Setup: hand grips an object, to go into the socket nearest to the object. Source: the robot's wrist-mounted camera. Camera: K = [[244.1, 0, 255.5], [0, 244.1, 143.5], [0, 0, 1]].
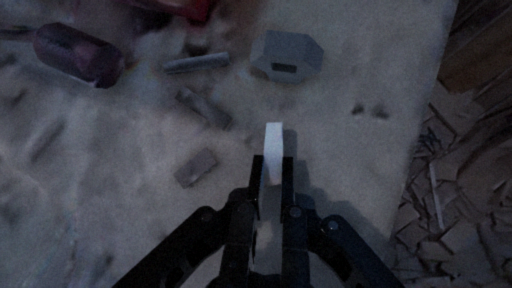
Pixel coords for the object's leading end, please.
[274, 121]
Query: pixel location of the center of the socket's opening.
[283, 68]
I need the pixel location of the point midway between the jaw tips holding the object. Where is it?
[272, 166]
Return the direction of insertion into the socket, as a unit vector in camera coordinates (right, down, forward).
[0.17, -0.98, -0.02]
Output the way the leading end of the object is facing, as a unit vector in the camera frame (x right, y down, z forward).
[0.03, -0.99, -0.12]
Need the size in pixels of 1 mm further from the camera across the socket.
0.5
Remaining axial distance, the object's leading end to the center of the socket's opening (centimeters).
3.59 cm
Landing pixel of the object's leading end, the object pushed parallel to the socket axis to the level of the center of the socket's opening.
[284, 69]
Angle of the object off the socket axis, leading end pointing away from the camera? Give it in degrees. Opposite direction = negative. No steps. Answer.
-6.0
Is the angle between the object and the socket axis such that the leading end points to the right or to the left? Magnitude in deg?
Left, 8.1°
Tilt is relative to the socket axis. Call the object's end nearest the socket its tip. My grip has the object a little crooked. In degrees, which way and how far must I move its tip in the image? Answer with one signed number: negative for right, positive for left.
-8.1°
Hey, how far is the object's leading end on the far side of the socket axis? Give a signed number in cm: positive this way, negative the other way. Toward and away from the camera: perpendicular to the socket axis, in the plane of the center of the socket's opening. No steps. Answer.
+0.19
